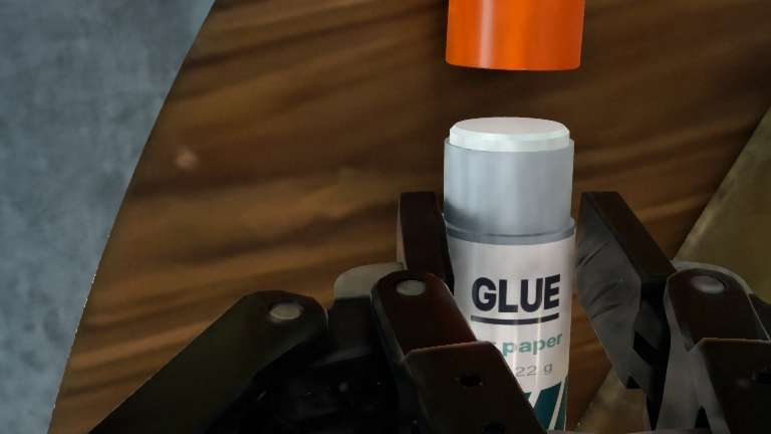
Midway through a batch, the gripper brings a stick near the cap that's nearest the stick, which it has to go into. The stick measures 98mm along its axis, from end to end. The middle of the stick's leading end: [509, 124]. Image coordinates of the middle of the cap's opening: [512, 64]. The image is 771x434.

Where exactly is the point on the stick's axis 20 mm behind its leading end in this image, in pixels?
[506, 226]

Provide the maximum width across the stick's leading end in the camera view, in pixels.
120

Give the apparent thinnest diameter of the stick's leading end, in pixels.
19

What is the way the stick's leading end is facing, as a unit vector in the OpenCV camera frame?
[-0.01, -0.97, -0.26]

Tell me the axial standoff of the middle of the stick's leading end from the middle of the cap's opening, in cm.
0.98

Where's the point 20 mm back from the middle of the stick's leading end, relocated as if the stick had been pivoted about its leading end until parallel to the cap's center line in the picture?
[502, 226]

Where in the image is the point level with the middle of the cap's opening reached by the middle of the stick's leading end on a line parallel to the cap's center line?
[512, 71]

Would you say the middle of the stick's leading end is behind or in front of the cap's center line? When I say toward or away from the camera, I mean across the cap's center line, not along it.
in front
